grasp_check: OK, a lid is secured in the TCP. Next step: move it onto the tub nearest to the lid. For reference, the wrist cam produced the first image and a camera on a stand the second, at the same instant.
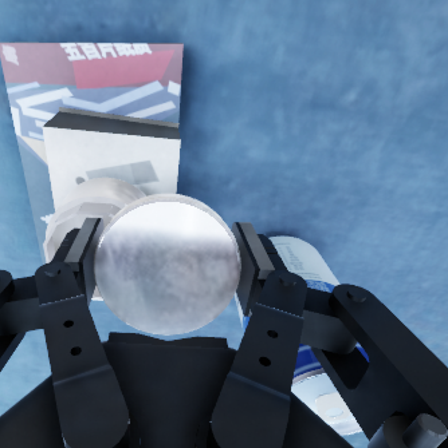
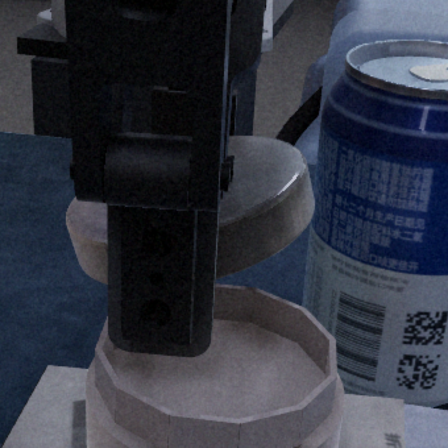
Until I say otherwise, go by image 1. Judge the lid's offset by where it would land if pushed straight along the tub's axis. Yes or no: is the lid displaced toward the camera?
Yes

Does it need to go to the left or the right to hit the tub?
left

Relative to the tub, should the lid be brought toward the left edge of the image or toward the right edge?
It should be brought toward the left edge.

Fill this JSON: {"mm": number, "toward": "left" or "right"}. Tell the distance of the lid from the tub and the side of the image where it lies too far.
{"mm": 30.7, "toward": "right"}

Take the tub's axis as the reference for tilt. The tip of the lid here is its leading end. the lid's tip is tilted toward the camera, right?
no

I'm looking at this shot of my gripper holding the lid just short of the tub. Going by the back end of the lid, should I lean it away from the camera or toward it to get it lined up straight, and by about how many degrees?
Away from the camera, 15°

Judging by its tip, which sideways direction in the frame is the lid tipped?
Right

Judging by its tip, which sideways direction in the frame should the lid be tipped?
Left
